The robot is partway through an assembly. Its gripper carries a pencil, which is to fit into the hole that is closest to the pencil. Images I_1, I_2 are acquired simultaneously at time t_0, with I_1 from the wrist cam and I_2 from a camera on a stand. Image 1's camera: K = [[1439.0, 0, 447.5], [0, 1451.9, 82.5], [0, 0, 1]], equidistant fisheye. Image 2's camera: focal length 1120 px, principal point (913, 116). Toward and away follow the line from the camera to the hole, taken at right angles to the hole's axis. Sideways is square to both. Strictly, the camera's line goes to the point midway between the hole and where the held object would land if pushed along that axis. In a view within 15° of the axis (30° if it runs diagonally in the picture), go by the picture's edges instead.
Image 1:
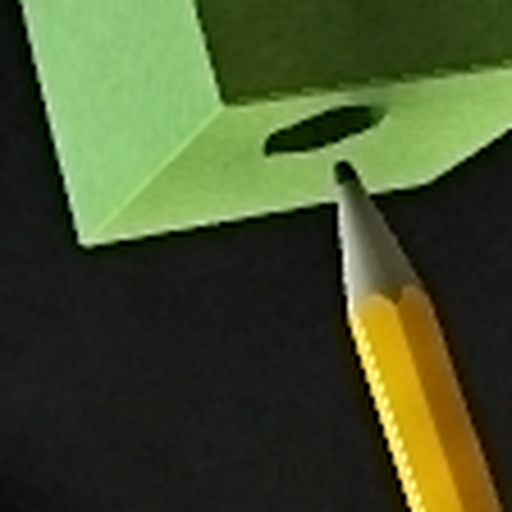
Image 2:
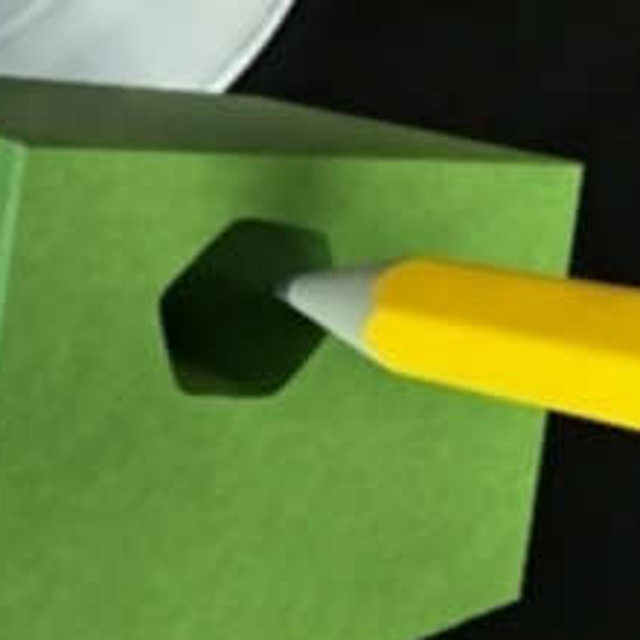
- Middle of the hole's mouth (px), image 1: (325, 129)
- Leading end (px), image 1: (340, 161)
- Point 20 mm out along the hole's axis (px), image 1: (386, 327)
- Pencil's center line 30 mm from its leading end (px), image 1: (441, 465)
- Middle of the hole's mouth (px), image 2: (256, 309)
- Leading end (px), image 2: (284, 286)
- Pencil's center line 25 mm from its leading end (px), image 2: (538, 336)
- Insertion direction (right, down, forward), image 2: [-0.88, -0.13, 0.46]
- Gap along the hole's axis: 4.0 mm
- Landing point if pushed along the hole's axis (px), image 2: (249, 275)
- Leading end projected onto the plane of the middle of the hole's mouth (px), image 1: (328, 121)
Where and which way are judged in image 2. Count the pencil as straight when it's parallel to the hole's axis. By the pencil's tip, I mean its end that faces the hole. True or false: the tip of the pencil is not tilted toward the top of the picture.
True
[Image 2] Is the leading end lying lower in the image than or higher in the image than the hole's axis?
Higher
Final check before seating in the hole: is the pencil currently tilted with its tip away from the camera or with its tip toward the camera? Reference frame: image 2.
It is tilted with its tip 4° away from the camera.
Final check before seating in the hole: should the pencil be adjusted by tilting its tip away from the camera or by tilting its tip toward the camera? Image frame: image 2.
It should be adjusted by tilting its tip 4° toward the camera.
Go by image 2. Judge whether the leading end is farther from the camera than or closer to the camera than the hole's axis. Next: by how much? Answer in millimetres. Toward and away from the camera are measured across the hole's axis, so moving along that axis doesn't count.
Closer, 1.7 mm
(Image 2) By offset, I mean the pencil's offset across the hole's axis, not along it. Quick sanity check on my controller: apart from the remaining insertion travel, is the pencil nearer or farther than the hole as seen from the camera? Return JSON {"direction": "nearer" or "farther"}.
{"direction": "nearer"}
